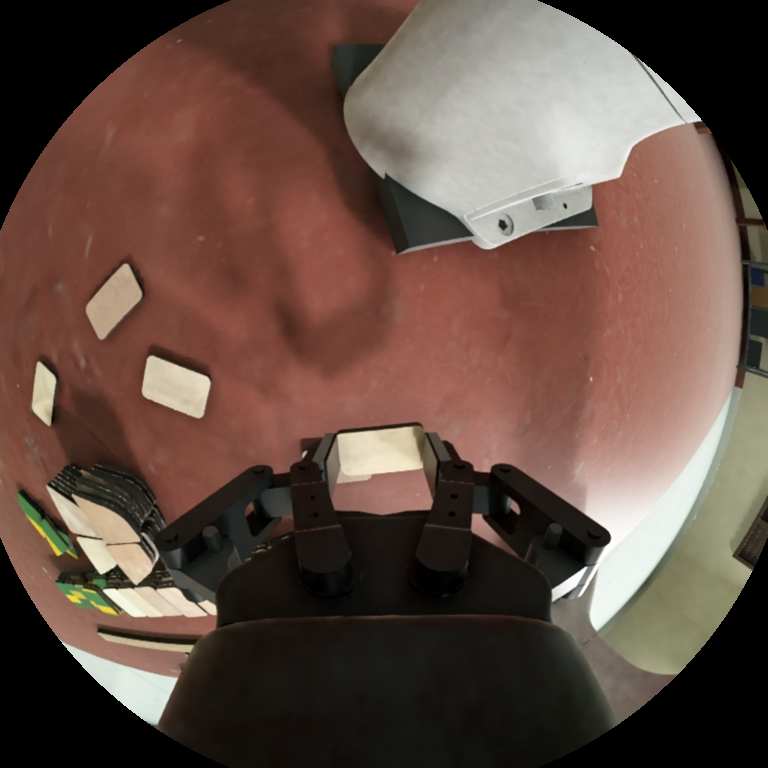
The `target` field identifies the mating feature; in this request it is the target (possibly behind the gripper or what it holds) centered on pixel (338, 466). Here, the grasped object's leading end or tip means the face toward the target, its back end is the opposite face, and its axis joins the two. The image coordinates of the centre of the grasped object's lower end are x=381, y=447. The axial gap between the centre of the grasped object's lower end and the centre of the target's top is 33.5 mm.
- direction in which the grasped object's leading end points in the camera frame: [-0.01, -0.37, 0.93]
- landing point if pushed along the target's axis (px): x=367, y=424

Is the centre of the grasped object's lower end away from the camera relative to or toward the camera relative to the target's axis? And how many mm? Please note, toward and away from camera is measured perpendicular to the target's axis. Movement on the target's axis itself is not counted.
21.4 mm toward

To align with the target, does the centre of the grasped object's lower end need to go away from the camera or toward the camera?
away

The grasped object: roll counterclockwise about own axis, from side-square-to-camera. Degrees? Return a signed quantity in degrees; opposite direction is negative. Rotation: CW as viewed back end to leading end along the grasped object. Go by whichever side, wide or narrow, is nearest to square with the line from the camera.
6

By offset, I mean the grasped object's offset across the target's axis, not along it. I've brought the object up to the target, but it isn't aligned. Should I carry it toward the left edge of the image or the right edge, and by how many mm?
The left edge, 29.1 mm

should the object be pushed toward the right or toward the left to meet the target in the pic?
toward the left

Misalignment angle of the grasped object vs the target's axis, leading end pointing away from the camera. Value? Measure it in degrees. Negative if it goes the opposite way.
-2

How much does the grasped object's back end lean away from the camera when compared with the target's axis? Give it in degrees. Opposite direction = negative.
2

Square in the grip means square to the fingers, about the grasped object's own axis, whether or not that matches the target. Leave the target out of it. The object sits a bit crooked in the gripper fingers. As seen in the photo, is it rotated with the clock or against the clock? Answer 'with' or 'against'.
against

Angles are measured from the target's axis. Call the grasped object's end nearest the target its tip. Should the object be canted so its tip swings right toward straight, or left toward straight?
Left

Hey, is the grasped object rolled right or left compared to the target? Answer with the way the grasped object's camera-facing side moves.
left

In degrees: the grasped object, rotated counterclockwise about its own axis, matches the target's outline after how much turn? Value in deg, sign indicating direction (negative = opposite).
-9
